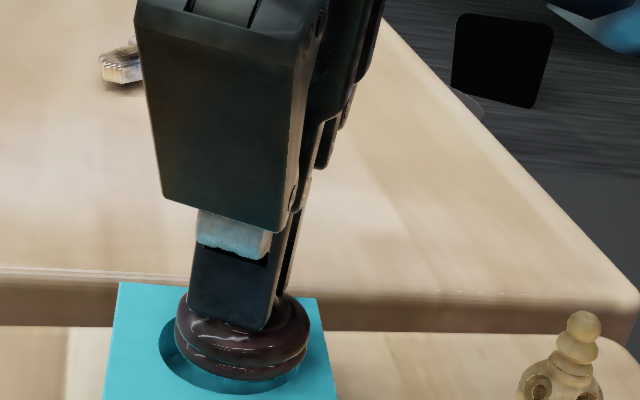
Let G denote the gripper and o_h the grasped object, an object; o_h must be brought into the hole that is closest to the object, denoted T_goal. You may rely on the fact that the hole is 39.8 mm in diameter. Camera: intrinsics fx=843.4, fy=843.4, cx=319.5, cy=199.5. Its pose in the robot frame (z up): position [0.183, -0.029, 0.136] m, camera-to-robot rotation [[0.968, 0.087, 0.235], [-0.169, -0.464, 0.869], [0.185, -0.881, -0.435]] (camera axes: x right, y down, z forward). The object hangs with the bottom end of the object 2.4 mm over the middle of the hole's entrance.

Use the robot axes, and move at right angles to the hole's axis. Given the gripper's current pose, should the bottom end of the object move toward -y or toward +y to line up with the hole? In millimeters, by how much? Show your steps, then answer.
Move to the right ≈ -2.4 mm, along [0.98, -0.19, 0.00]
Move further from the camera ≈ 0.5 mm, along [0.19, 0.98, 0.00]
y: -2.4 × -0.19 + 0.5 × 0.98 = 0.9 mm
=> 0.9 mm +y

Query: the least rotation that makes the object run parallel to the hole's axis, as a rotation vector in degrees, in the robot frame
[0, 0, 0]

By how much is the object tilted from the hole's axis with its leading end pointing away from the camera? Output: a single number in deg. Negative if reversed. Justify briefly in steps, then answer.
Leading end at (239, 343)
10 mm back along its center line: (245, 313)
If it were straight, that would be at (245, 313)
The difference has a component of 0.1 px further from the camera
At about 2.09 px/mm, that's 0.1 / 2.09 = 0.0 mm
Its tail end leans asin(0.0 / 10) = 0° that way
=> 0

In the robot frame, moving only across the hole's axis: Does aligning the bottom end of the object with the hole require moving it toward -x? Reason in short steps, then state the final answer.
Move to the right ≈ -2.4 mm, along [0.98, -0.19, 0.00]
Move further from the camera ≈ 0.5 mm, along [0.19, 0.98, 0.00]
x: -2.4 × 0.98 + 0.5 × 0.19 = -2.3 mm
=> yes

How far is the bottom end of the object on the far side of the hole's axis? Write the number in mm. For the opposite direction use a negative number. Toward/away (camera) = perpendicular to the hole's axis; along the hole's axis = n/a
-0.5
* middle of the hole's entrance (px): (230, 347)
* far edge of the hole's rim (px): (237, 307)
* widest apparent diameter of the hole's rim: 143 px
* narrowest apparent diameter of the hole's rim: 86 px
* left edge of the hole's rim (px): (158, 336)
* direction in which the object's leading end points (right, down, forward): [-0.19, 0.88, 0.43]
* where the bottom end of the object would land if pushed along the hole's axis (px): (238, 350)
